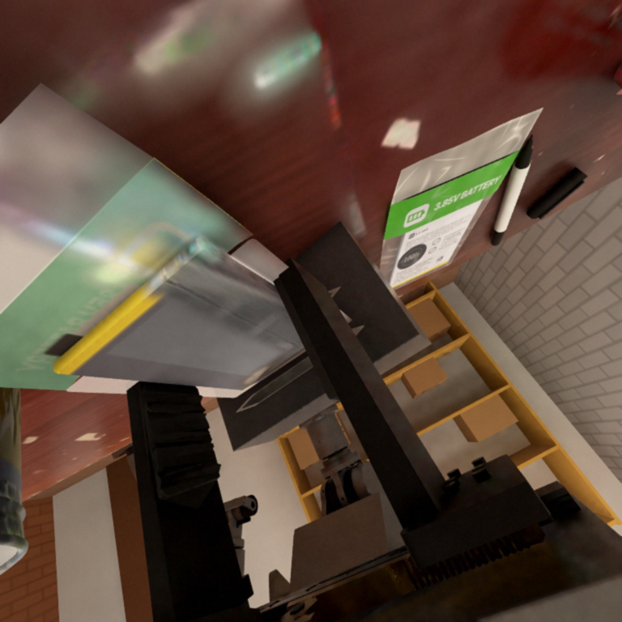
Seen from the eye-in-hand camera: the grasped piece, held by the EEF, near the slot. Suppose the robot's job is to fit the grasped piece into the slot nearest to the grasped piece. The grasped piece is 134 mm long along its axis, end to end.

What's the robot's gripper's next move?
Swing the grasped piece's back end 5° down in the image, pivoting on its leading end. Shift the grasped piece 0.0059 m down in the image and 0.0006 m away from the camera. Then guide it straight in.
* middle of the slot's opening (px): (294, 372)
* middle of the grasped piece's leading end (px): (291, 361)
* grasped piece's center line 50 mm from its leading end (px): (227, 343)
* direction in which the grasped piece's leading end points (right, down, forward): [0.47, 0.28, 0.83]
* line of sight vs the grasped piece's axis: 33°
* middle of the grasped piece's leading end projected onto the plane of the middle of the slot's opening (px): (296, 361)
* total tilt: 5°
